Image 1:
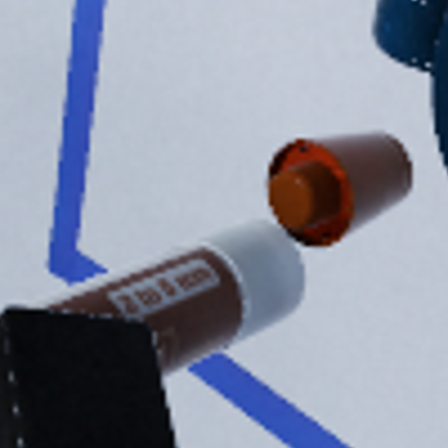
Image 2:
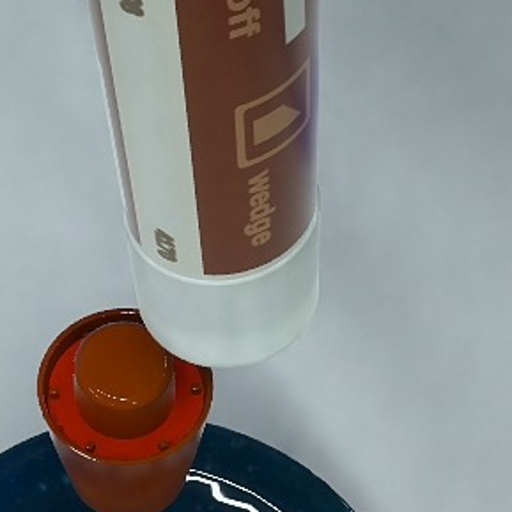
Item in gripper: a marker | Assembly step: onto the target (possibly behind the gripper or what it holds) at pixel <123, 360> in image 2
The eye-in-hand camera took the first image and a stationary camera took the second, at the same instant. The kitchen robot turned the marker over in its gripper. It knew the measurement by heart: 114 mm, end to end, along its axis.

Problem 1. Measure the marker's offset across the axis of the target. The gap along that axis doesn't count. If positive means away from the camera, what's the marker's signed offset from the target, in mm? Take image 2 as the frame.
+6.4 mm
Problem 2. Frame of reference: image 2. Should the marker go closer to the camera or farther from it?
Closer
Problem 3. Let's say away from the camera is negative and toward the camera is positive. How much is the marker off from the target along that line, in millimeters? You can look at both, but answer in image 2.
-6.4 mm
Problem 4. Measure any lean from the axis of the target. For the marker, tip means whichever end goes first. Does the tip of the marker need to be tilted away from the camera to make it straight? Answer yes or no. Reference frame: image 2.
yes
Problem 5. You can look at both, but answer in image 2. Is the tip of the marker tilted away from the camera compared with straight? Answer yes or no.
no
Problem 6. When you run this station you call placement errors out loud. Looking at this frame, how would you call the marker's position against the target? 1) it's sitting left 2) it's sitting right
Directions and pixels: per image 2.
2
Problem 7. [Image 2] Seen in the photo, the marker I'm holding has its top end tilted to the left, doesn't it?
Yes
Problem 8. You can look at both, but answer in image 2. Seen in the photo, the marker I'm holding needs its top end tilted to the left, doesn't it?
No
